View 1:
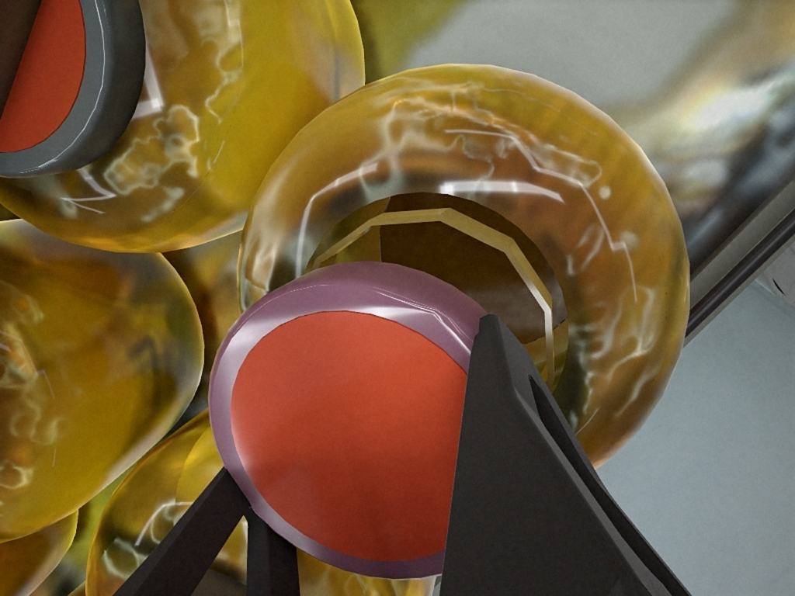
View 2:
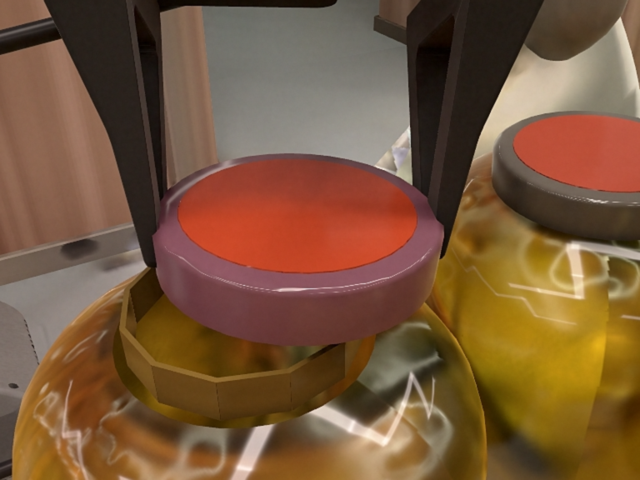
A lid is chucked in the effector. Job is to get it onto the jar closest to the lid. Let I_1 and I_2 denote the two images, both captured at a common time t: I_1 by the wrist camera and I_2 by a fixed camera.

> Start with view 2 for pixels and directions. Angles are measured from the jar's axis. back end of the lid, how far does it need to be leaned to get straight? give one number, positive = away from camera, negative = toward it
-2°

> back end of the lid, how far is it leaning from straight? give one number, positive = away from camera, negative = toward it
+2°

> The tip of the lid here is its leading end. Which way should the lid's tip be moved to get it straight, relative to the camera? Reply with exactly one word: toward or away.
away

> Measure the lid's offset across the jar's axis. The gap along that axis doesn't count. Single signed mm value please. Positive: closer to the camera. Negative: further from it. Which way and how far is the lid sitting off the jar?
-8.0

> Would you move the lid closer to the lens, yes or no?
Yes

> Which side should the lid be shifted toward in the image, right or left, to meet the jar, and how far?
Left, 14.3 mm

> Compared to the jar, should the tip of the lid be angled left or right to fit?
Right.

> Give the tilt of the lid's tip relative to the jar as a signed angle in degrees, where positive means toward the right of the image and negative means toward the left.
-3°

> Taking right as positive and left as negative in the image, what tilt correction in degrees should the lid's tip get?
3°
